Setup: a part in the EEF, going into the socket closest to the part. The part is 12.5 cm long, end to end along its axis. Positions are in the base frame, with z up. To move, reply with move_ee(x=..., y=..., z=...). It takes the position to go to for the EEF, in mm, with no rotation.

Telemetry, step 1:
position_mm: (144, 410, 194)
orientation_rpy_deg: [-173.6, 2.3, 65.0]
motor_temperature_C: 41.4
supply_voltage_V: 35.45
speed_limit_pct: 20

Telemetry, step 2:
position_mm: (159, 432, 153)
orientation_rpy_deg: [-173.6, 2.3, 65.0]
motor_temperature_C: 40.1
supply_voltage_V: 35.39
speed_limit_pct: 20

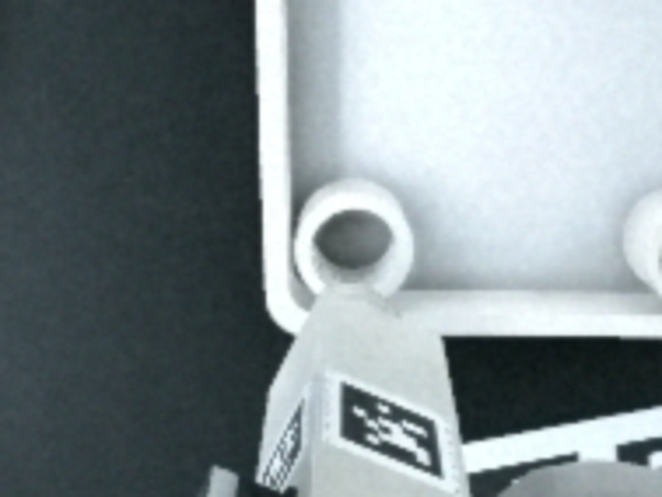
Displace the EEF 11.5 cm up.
move_ee(x=159, y=432, z=268)
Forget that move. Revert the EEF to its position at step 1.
move_ee(x=144, y=410, z=194)
